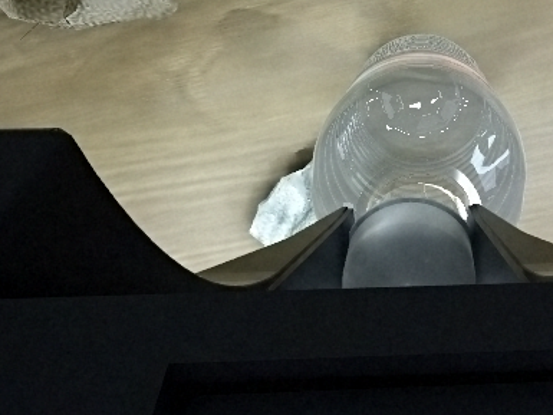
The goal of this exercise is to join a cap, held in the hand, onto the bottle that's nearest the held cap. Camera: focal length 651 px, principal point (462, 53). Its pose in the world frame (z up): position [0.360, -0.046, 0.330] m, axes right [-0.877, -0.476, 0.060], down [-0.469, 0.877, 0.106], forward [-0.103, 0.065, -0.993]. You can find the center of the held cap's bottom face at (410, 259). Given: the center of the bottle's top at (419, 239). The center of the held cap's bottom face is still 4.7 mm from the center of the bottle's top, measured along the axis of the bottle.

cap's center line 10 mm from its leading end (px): (409, 282)
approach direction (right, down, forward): [-0.06, -0.11, 0.99]
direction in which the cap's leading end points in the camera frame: [-0.06, -0.16, 0.99]
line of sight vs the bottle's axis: 22°
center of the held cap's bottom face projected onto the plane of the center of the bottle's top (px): (410, 250)

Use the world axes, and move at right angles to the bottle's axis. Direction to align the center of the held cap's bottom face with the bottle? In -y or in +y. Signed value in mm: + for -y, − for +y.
3.0

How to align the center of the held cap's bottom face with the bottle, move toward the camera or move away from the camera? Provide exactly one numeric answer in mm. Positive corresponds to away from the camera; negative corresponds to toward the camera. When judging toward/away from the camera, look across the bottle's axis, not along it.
-2.5

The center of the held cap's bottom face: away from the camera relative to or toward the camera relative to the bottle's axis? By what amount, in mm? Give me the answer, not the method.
2.5 mm away

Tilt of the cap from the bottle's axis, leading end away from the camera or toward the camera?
toward

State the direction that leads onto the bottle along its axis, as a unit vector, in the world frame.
[0.00, 0.00, -1.00]

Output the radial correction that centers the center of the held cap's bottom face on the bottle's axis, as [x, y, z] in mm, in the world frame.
[-0.4, -3.0, 0.0]

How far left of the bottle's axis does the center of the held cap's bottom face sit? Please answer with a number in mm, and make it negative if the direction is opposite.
1.7

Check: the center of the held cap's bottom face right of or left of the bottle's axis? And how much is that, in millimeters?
1.7 mm left
